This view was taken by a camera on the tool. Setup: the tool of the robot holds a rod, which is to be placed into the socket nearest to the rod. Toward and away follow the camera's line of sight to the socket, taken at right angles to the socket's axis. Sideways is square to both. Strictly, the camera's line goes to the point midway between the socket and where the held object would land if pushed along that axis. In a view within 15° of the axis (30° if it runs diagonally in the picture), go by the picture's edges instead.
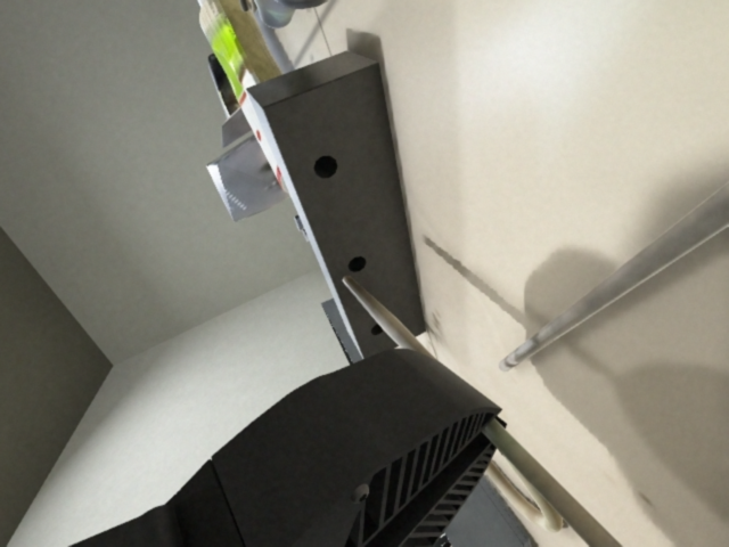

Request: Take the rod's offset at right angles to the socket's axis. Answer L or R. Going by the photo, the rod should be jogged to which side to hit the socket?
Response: R
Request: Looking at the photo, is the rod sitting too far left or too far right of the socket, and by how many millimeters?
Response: Too far left, 7.9 mm
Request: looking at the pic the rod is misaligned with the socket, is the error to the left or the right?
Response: to the left
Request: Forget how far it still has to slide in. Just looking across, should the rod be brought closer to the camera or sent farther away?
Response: farther away
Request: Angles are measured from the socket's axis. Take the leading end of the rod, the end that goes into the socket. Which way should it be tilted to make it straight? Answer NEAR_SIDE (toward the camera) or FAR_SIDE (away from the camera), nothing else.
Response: NEAR_SIDE
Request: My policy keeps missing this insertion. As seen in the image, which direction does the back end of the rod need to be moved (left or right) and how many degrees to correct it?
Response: Left, 7 degrees
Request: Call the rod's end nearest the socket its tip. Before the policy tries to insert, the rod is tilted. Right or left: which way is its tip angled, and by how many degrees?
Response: Left, 7 degrees
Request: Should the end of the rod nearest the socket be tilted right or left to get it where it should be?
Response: right
